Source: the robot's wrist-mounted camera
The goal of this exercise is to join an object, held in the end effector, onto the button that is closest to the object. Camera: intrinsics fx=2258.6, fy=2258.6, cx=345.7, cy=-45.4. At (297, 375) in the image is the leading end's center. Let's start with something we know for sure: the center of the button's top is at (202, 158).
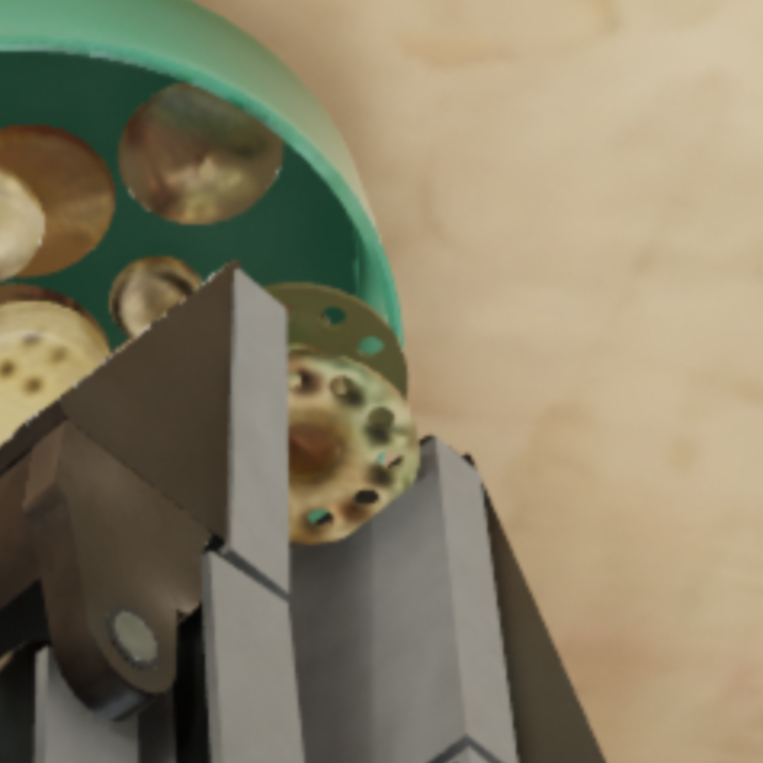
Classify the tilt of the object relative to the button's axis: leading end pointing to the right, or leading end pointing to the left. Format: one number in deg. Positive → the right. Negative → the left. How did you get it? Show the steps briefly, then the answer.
Leading end at (297, 375)
10 mm back along its center line: (299, 443)
If it were straight, that would be at (313, 442)
The difference has a component of 14.6 px to the left
At about 11.38 px/mm, that's 14.6 / 11.38 = 1.3 mm
Its back end leans asin(1.3 / 10) = 7° that way, so its leading end points to the right
Answer: 7

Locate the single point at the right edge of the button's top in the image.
(283, 139)

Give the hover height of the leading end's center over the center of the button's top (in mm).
39.9

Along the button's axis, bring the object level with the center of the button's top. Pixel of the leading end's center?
(245, 156)

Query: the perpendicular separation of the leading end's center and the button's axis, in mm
4.7
